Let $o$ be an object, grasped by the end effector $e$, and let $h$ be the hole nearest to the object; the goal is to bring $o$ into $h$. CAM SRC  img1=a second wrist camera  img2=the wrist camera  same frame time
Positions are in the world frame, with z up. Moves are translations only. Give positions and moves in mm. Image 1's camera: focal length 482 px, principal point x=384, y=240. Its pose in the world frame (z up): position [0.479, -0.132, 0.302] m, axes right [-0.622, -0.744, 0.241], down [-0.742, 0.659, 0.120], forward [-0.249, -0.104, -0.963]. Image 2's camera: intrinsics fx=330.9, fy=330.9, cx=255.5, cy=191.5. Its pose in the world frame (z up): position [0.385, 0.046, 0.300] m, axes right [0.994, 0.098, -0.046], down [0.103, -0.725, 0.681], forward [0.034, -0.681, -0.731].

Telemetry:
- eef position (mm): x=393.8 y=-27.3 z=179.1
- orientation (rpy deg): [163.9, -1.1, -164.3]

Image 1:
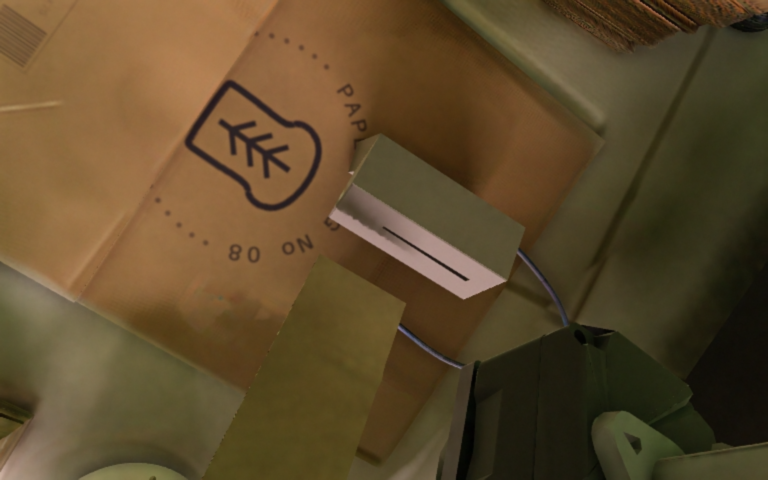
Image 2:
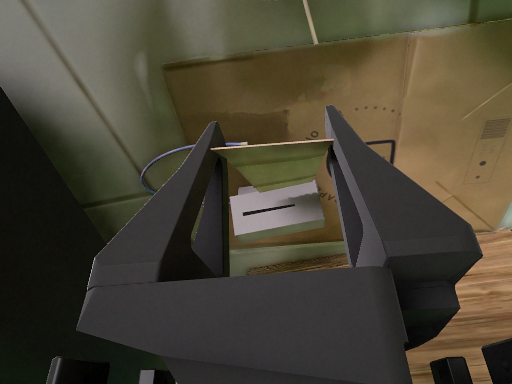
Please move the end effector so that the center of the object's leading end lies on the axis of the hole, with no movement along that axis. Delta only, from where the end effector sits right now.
x=-16.1 y=-9.2 z=9.8
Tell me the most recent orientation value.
[163.9, -1.1, -164.3]
